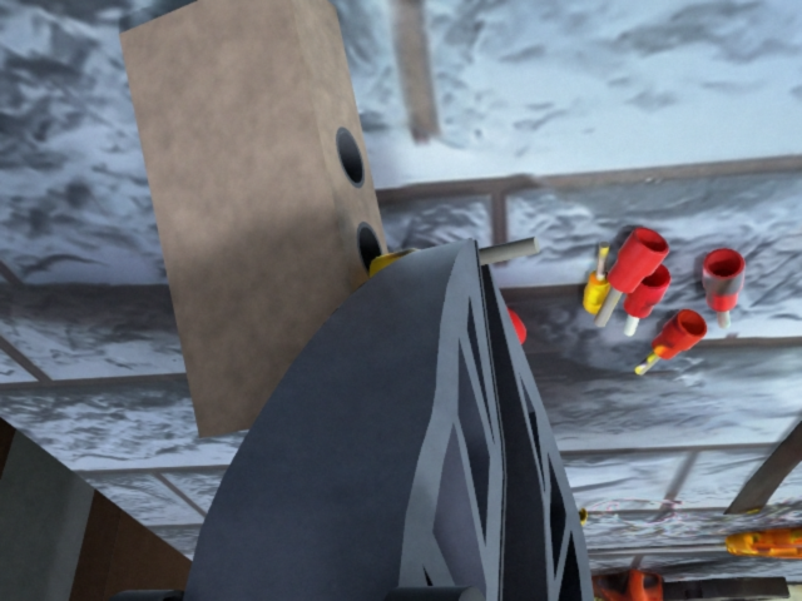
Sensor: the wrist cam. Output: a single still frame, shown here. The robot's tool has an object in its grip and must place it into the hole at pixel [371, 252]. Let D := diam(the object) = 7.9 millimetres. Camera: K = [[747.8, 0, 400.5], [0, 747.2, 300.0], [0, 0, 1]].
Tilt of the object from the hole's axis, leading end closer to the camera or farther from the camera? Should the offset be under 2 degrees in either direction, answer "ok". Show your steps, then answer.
If it were straight, the object would be seen about 69° from end-on
It's seen about 62° from end-on
Its back end leans 69 - 62 = 7° closer to the camera, so its leading end points farther from the camera
=> farther
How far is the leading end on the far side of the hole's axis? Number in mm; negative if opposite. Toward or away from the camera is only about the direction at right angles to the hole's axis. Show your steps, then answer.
Leading end at [381, 280], hole at [371, 252]
Gap along the axis ≈ 2.8 mm
Pushed straight in, it lands at [366, 284]
Its miss has a component of 12.7 px closer to the camera
Scale that way ≈ 2.16 px/mm
Offset = 12.7 / 2.16 = 5.9 mm
=> -5.9
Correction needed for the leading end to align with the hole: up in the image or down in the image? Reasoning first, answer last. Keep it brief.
Leading end at [381, 280], hole at [371, 252]
Gap along the axis ≈ 2.8 mm
Pushed straight in, it lands at [366, 284]
Its miss has a component of 29.5 px down in the image
Scale that way ≈ 5.78 px/mm
Offset = 29.5 / 5.78 = 5.1 mm
=> up
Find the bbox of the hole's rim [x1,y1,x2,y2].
[359, 226, 382, 278]
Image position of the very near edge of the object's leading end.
[370, 283]
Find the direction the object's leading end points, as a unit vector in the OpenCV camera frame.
[-0.87, 0.20, 0.45]
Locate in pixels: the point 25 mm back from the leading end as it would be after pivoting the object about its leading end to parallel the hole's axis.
[525, 245]
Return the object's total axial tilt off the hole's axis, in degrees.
7 degrees
